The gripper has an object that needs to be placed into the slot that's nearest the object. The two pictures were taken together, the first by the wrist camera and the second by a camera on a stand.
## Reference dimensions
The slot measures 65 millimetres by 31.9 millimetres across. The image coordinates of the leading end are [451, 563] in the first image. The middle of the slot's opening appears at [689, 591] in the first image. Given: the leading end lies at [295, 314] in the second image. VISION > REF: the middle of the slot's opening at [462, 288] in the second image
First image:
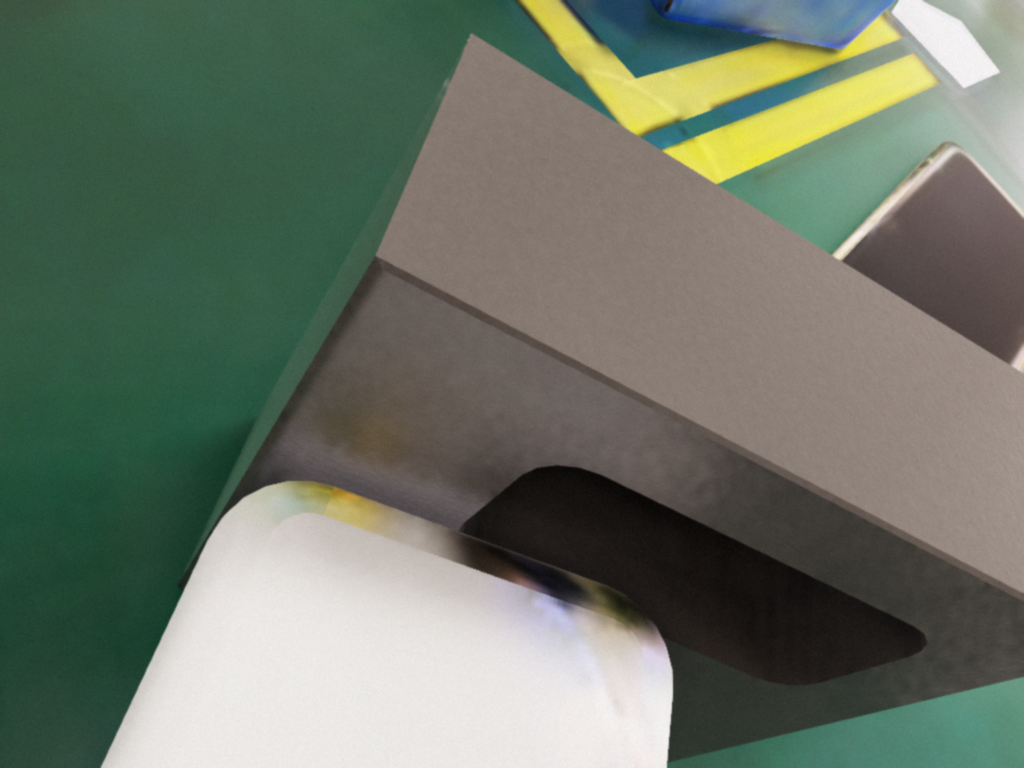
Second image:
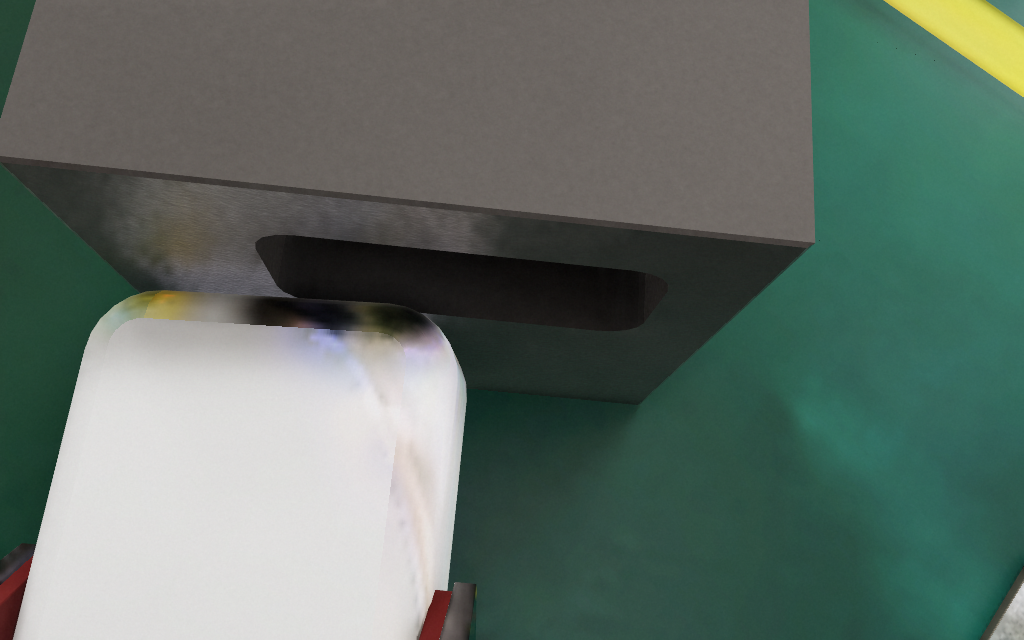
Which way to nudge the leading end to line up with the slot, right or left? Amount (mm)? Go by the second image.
Right, 28 mm

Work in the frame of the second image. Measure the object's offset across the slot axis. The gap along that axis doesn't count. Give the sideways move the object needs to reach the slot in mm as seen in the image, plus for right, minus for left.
+28 mm

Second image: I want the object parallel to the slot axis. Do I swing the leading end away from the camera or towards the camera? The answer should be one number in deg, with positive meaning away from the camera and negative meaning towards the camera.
0

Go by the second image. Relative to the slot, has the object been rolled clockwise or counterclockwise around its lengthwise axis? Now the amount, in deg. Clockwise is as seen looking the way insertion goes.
Counterclockwise, 8°

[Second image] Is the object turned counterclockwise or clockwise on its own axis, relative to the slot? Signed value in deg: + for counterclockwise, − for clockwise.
8

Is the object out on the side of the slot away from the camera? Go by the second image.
Yes

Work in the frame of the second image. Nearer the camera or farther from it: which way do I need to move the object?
Nearer the camera.
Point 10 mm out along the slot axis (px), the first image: [684, 659]
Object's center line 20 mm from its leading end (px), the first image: [414, 700]
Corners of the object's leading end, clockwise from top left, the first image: [295, 462], [648, 591], [576, 644], [270, 538]
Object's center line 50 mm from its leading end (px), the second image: [246, 601]
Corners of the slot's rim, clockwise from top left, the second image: [244, 230], [679, 275], [635, 334], [284, 299]
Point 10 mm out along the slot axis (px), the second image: [456, 346]
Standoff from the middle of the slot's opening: 3 mm
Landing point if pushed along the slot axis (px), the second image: [297, 300]
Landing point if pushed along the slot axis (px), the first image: [455, 548]
